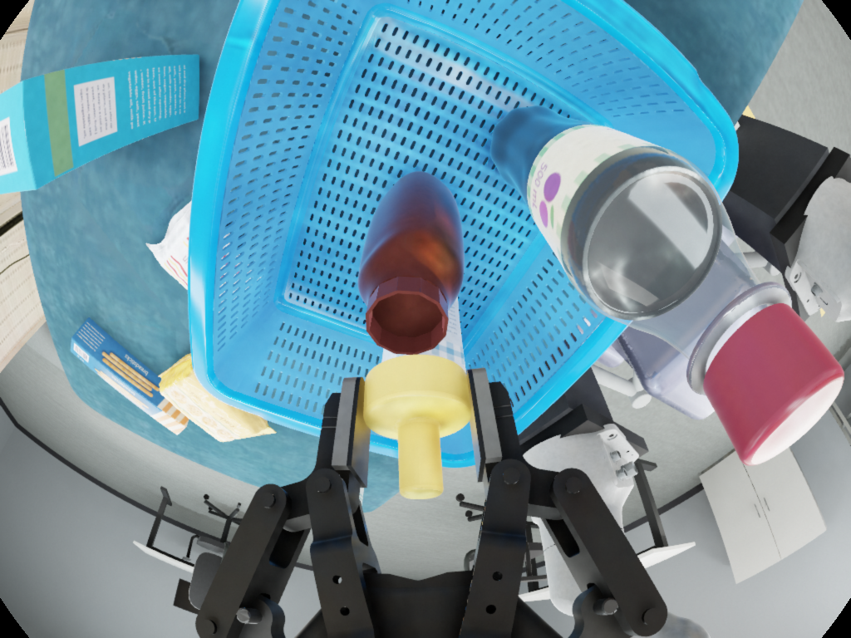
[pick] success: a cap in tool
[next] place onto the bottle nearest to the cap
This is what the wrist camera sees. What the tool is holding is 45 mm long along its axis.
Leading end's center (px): (416, 384)
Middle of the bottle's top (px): (406, 325)
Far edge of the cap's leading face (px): (413, 407)
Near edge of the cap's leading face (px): (419, 353)
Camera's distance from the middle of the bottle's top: 14.4 cm
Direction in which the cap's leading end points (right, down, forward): [-0.05, -0.74, 0.67]

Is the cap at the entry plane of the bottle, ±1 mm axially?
No
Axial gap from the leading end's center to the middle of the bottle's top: 20.1 mm
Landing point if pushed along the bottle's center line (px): (417, 349)

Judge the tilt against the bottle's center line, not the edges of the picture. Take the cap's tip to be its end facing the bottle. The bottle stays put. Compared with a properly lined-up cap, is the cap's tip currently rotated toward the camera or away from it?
The tip is rotated 10° toward the camera.

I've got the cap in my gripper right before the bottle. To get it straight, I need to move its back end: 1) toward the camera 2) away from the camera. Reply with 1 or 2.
1

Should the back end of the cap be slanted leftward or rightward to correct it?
It should be slanted leftward.

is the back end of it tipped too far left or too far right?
right

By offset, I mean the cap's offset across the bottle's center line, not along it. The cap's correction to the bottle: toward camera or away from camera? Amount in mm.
Toward camera, 13.4 mm.

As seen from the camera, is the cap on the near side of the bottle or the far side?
far
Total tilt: 10°
